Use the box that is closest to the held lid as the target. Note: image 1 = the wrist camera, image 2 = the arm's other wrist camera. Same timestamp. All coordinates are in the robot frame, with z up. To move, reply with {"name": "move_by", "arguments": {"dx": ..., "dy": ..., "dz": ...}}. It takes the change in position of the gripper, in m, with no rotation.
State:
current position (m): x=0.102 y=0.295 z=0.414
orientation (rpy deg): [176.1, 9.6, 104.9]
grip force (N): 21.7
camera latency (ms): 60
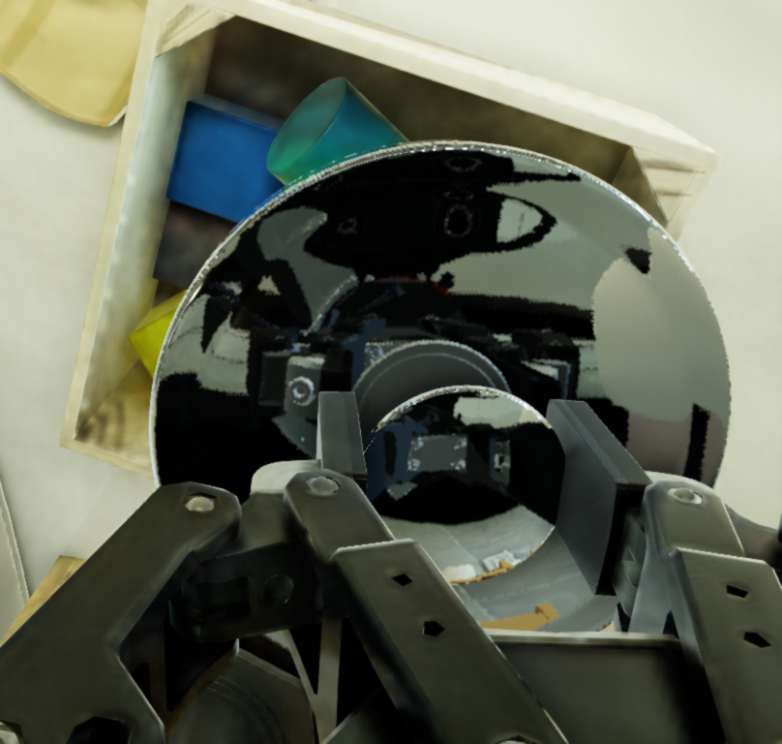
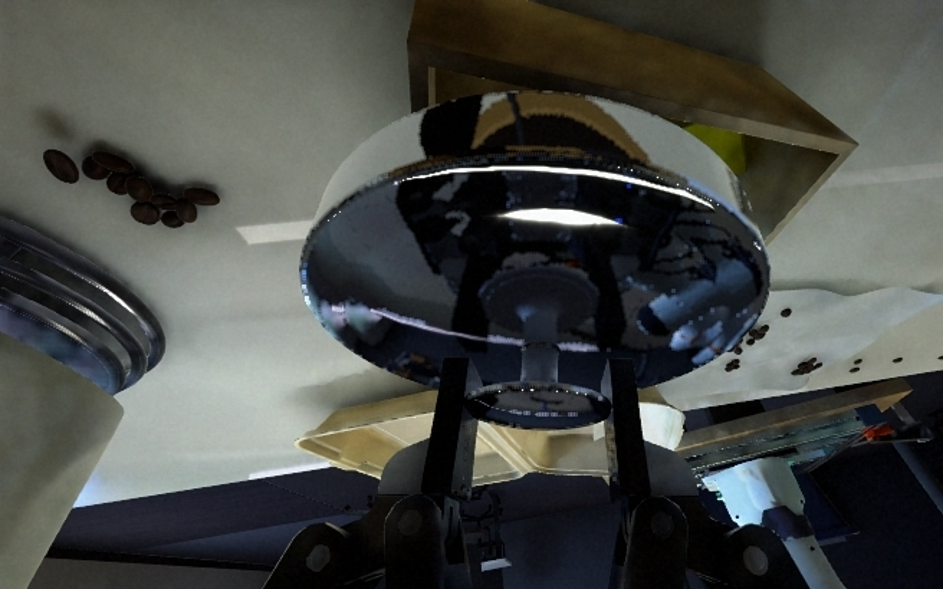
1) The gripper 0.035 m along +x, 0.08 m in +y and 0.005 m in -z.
{"name": "move_by", "arguments": {"dx": 0.035, "dy": 0.080, "dz": -0.005}}
